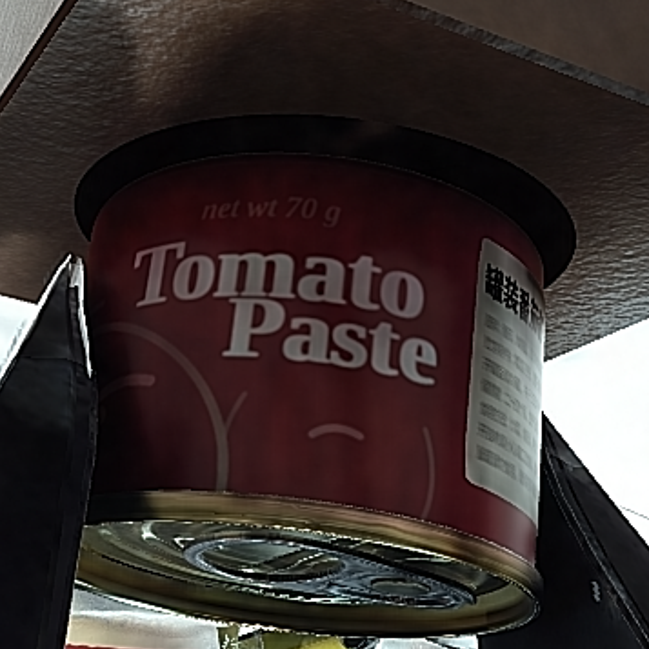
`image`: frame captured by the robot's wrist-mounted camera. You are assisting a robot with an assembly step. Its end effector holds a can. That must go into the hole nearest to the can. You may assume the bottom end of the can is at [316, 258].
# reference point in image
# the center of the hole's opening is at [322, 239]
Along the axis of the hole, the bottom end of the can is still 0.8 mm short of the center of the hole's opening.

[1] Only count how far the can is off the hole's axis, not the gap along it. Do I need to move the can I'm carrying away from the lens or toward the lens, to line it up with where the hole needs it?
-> I need to move it toward the lens.
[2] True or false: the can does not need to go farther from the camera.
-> True
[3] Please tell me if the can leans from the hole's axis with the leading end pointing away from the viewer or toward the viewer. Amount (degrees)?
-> 0.8° away
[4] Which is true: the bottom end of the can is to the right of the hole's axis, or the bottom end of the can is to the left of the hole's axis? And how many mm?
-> 0.5 mm left
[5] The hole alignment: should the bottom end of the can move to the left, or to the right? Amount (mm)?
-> 0.5 mm right
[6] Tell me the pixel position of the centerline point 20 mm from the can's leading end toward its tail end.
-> [298, 421]
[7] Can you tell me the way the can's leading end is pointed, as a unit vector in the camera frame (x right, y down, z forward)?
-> [0.11, -0.91, 0.40]
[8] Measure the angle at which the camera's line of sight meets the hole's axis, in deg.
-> 65.3
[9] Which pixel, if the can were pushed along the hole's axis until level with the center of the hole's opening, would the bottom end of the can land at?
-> [317, 251]
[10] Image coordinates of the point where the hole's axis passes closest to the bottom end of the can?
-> [321, 246]
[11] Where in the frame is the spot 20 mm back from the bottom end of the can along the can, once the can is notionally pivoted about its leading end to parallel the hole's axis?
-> [301, 422]
